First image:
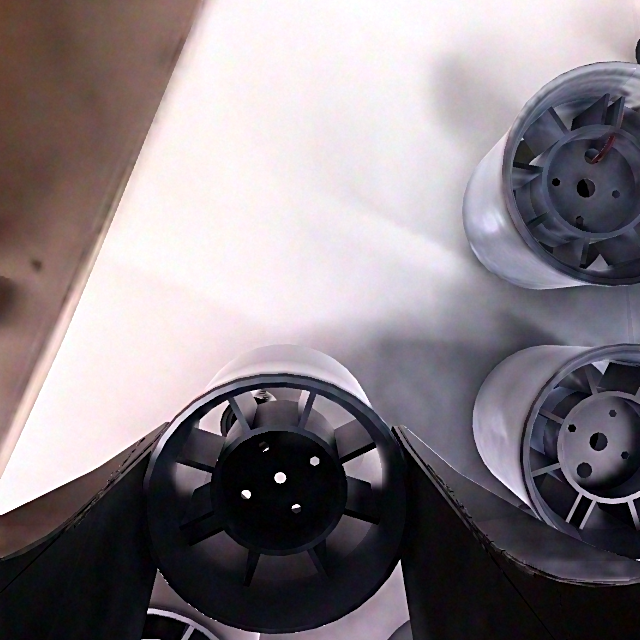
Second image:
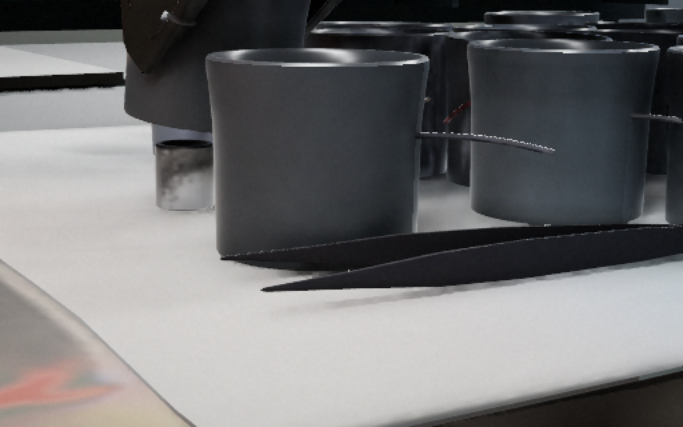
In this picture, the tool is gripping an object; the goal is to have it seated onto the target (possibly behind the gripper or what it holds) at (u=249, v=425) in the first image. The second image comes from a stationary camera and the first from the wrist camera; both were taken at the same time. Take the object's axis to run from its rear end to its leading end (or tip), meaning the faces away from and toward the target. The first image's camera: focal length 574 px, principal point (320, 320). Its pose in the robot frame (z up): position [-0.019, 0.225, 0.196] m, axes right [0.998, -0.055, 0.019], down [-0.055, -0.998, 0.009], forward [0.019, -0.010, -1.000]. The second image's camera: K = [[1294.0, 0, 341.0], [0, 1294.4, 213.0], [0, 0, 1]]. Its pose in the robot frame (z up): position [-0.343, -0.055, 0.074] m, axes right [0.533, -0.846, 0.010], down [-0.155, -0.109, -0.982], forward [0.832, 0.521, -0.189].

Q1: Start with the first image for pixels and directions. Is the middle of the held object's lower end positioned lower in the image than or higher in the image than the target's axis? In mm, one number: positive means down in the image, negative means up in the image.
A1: 0.5

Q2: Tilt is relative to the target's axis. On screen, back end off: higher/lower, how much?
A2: Lower, 7°
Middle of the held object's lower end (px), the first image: (284, 431)
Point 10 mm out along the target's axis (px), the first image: (245, 432)
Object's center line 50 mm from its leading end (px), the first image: (277, 508)
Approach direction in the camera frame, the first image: [-0.02, -0.01, 1.00]
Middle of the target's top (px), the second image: (184, 143)
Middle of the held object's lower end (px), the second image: (209, 116)
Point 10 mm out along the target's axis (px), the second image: (184, 110)
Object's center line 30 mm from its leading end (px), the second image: (217, 19)
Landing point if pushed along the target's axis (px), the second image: (209, 139)
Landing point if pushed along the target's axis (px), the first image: (285, 427)
